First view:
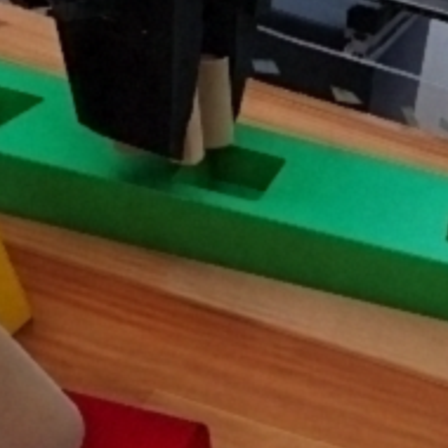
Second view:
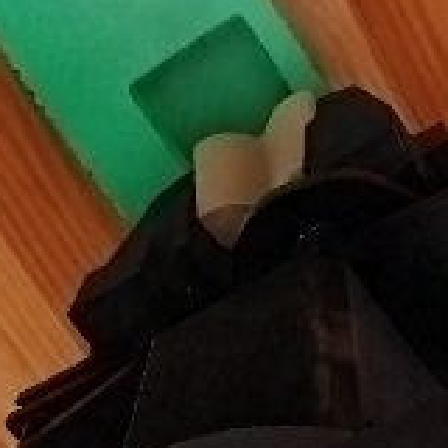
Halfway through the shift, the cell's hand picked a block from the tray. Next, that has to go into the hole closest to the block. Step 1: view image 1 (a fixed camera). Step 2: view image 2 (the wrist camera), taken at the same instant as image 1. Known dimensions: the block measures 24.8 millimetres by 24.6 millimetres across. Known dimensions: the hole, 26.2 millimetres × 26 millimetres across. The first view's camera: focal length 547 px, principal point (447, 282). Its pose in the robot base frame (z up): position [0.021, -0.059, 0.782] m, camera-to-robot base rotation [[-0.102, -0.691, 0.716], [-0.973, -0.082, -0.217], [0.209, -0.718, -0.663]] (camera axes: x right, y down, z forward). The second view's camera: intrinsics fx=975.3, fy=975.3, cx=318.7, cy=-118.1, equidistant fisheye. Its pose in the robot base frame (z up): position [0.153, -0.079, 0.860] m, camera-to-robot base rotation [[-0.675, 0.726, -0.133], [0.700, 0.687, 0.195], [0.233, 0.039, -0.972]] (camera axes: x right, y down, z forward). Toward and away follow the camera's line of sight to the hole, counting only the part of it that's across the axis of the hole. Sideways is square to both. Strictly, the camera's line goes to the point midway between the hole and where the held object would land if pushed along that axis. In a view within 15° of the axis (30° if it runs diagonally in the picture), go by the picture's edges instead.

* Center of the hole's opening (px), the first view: (231, 169)
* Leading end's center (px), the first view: (176, 146)
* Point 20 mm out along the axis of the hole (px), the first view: (227, 108)
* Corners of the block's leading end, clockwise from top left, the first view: (109, 151), (162, 128), (236, 142), (192, 167)
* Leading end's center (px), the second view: (279, 166)
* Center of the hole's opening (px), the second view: (220, 104)
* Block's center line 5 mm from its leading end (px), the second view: (282, 179)
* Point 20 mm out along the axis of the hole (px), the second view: (236, 135)
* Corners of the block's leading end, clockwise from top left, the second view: (190, 145), (307, 85), (365, 184), (253, 240)
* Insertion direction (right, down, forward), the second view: [-0.23, -0.04, 0.97]
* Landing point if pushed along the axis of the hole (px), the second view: (274, 158)
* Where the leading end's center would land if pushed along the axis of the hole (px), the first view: (178, 160)
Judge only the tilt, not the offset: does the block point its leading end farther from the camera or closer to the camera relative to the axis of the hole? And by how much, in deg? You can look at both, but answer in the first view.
Closer, 12°
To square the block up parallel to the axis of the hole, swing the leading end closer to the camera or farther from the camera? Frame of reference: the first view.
Farther
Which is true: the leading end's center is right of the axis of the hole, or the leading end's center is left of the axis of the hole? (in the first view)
Left
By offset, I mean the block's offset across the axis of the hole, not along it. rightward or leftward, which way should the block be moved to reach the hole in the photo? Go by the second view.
leftward
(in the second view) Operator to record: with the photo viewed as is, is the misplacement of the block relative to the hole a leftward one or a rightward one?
Rightward
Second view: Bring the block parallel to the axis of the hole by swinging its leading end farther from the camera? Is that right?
Yes
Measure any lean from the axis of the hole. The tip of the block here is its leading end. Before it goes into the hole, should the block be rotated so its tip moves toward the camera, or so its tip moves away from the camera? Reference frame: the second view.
It should be rotated so its tip moves away from the camera.
